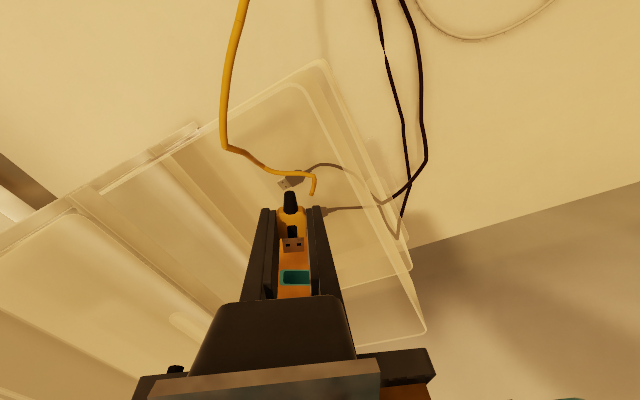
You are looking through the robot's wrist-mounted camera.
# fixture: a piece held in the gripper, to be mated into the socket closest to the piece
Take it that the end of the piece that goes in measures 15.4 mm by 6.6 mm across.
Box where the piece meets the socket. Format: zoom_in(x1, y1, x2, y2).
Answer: zoom_in(230, 170, 380, 320)
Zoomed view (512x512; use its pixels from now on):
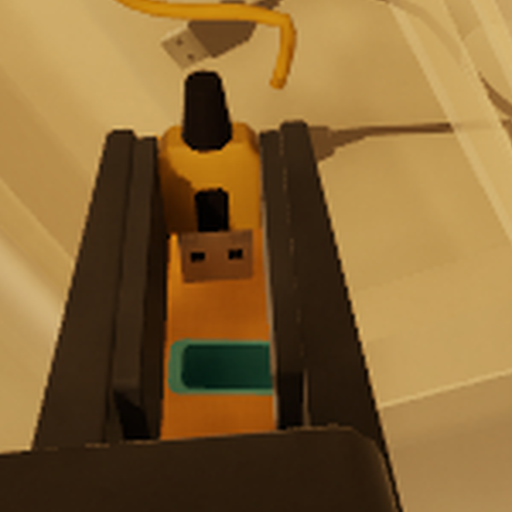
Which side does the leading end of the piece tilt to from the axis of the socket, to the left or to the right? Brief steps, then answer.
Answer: Leading end at [218, 271]
30 mm back along its center line: [207, 130]
If it were straight, that would be at [230, 127]
The difference has a component of 22.5 px to the left
At about 6.81 px/mm, that's 22.5 / 6.81 = 3.3 mm
Its rear end leans asin(3.3 / 30) = 6° that way, so its leading end points to the right
Answer: right
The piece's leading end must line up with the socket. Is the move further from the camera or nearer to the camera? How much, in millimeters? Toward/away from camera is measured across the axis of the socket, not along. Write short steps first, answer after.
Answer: Leading end at [218, 271], socket at [234, 366]
Gap along the axis ≈ 16.2 mm
Pushed straight in, it lands at [213, 335]
Its miss has a component of 28.7 px further from the camera
Scale that way ≈ 4.6 px/mm
Offset = 28.7 / 4.6 = 6.2 mm
Answer: nearer, 6.2 mm
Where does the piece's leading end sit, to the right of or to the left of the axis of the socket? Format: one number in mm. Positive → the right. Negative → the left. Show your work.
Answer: Leading end at [218, 271], socket at [234, 366]
Gap along the axis ≈ 16.2 mm
Pushed straight in, it lands at [213, 335]
Its miss has a component of 23.8 px to the left
Scale that way ≈ 5.69 px/mm
Offset = 23.8 / 5.69 = 4.2 mm
Answer: -4.2
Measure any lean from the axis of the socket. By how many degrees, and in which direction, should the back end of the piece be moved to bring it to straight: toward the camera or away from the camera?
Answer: 2°, away from the camera
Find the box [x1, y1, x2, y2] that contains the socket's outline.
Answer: [180, 344, 287, 388]
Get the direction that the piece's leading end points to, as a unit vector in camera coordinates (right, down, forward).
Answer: [-0.01, 0.81, 0.59]
